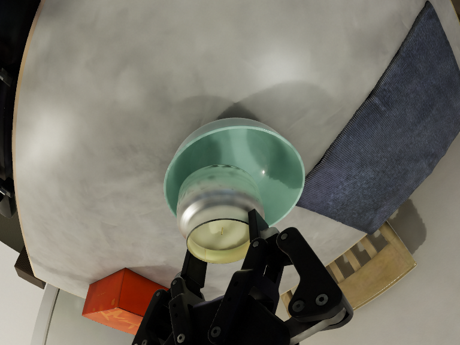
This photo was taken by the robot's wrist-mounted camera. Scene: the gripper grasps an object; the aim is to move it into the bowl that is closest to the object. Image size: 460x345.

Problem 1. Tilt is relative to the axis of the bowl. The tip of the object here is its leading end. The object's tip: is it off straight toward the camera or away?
Away, by 2°.
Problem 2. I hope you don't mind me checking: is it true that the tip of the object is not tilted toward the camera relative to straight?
Yes
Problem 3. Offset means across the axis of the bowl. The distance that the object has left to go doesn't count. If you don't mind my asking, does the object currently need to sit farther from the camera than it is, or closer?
farther
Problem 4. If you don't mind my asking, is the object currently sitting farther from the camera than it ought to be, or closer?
closer
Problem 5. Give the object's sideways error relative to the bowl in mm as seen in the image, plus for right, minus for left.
-18.7 mm
